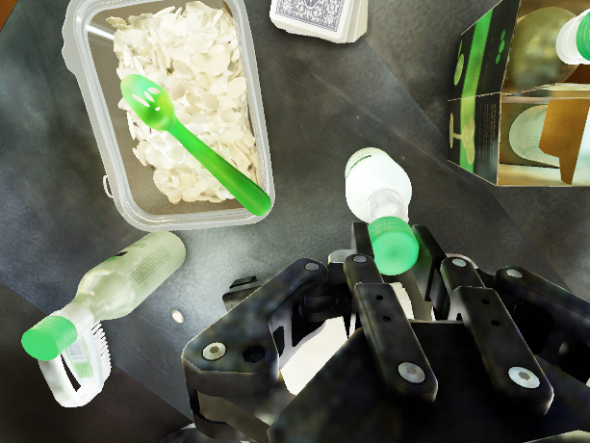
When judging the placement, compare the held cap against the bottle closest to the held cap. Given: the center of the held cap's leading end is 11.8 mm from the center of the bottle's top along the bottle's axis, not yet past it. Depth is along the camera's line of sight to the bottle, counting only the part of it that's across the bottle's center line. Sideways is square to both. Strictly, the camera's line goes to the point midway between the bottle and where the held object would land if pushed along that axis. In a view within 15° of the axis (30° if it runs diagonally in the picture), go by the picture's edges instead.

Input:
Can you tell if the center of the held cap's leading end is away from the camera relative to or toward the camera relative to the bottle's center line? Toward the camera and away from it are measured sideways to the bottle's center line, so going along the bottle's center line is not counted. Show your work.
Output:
Leading end at (386, 237), bottle at (390, 220)
Gap along the axis ≈ 11.8 mm
Pushed straight on, it lands at (384, 229)
Its miss has a component of 6.8 px away from the camera
Scale that way ≈ 1.71 px/mm
Offset = 6.8 / 1.71 = 4.0 mm
Answer: away
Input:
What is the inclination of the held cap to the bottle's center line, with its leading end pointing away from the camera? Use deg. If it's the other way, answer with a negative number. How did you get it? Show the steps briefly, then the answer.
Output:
If it were straight, the held cap would be seen about 22° from end-on
It's seen about 27° from end-on
Its tail end leans 27 - 22 = 5° away from the camera, so its leading end points toward the camera
Answer: -5
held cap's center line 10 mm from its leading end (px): (390, 246)
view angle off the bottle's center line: 19°
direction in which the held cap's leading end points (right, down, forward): [0.00, -0.41, 0.91]
